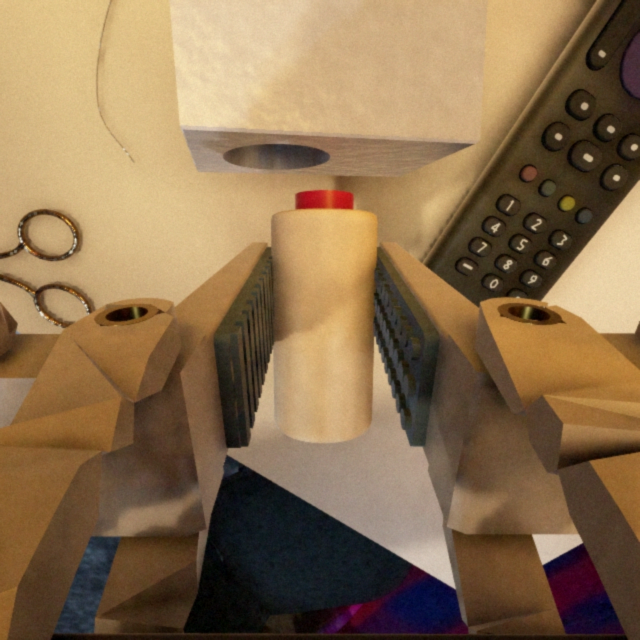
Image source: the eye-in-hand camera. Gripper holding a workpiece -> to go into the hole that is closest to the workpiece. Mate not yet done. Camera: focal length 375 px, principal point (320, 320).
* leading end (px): (324, 195)
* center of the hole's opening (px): (277, 158)
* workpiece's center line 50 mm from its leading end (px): (323, 396)
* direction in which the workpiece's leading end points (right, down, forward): [0.00, -0.99, -0.17]
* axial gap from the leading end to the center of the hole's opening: 10.0 mm
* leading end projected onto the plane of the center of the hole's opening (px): (323, 150)
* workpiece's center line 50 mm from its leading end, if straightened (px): (327, 394)

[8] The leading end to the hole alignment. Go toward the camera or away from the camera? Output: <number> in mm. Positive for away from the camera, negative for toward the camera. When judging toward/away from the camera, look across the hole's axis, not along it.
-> 7.7

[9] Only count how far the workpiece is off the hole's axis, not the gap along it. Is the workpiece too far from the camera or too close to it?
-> Too close to the camera, by 7.7 mm.

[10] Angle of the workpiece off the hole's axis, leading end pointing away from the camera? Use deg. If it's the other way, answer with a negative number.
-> 1

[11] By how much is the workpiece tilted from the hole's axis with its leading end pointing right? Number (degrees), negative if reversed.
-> 1

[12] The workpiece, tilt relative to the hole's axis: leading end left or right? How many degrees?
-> right, 1 degree

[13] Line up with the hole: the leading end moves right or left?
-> left

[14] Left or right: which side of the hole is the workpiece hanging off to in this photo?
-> right
